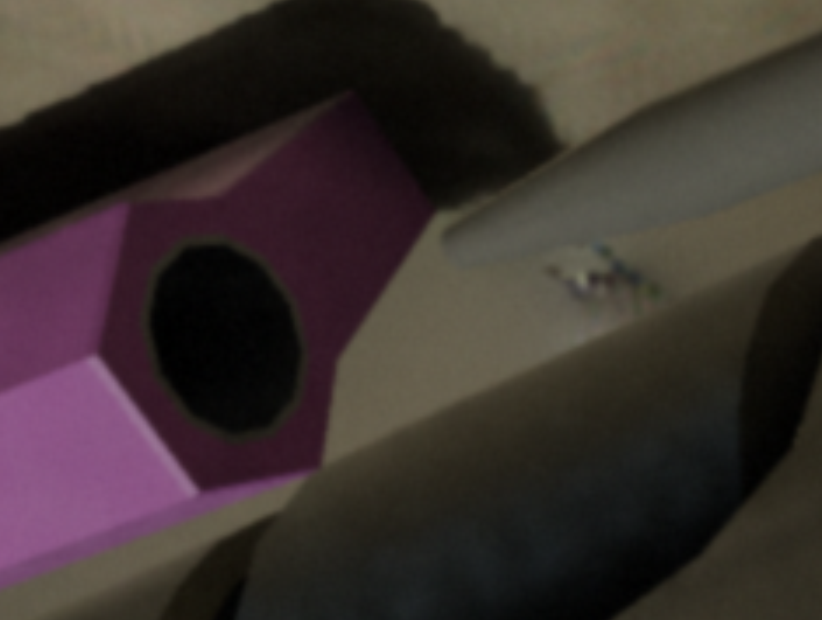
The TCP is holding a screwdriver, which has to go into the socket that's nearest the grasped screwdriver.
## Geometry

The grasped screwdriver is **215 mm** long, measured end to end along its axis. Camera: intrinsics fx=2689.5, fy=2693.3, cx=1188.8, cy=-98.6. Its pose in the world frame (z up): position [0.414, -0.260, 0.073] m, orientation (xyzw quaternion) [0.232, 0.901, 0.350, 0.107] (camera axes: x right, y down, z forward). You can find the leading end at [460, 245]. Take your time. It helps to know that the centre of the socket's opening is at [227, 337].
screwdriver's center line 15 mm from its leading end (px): [678, 158]
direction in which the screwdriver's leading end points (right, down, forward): [-0.80, 0.33, 0.49]
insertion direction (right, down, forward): [-0.86, 0.35, 0.36]
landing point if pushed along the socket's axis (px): [188, 354]
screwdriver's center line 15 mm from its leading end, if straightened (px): [704, 147]

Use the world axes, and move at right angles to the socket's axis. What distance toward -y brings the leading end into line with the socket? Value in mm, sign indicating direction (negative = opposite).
-1.8

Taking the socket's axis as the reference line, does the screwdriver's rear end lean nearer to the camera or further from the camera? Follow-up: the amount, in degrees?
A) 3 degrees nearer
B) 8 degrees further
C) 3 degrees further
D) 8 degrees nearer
D

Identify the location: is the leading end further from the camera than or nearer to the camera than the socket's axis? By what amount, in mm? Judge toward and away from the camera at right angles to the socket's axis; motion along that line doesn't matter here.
nearer, 3.0 mm

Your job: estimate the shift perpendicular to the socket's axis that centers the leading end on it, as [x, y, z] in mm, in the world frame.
[0.0, 1.8, -2.4]

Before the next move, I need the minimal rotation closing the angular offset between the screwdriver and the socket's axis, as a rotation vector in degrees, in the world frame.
[0, -6, -5]
